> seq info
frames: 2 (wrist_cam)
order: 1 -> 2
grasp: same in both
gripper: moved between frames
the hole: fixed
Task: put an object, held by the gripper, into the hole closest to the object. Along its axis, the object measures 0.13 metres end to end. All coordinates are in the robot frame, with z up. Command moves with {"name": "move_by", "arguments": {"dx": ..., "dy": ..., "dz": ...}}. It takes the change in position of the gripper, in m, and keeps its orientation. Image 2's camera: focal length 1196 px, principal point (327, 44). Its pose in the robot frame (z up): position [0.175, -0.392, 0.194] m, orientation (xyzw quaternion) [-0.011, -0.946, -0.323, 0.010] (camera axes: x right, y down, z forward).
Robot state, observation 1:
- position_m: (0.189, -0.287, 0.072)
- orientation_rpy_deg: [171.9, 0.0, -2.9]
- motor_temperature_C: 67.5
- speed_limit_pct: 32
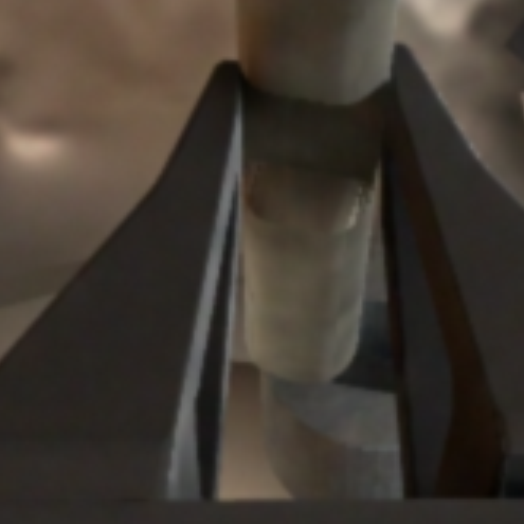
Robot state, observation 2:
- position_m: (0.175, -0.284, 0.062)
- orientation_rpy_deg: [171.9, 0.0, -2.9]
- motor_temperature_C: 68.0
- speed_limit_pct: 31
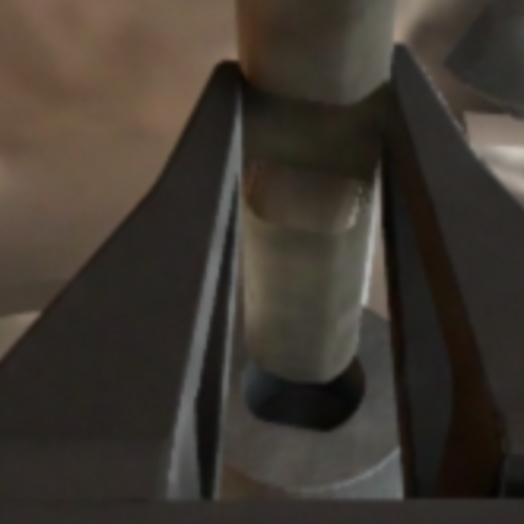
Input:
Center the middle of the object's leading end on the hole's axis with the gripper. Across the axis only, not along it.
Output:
{"name": "move_by", "arguments": {"dx": 0.000, "dy": 0.000, "dz": 0.002}}
